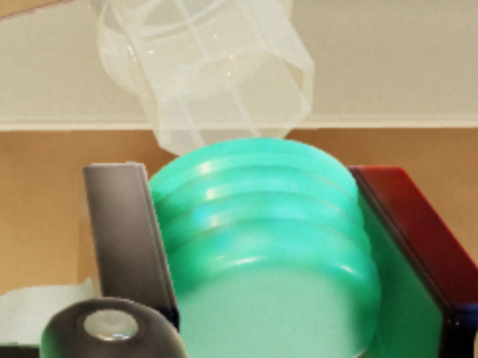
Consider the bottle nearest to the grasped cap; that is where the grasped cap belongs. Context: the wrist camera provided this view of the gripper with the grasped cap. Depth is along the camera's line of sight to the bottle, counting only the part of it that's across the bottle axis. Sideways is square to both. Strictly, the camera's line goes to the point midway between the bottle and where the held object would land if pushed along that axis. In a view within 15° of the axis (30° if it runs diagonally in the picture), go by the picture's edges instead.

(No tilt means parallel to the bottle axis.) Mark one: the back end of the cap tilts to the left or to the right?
left
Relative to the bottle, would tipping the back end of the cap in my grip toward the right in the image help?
Yes
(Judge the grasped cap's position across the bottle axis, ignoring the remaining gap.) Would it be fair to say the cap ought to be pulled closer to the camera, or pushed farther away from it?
pulled
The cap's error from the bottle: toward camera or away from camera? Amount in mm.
Away from camera, 3 mm.
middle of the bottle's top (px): (236, 105)
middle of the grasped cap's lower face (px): (244, 208)
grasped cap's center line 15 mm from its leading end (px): (262, 317)
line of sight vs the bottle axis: 49°
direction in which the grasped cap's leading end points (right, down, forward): [0.01, -0.70, 0.72]
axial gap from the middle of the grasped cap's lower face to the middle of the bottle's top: 12 mm
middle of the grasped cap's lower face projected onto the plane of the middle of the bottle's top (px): (209, 135)
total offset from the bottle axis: 5 mm
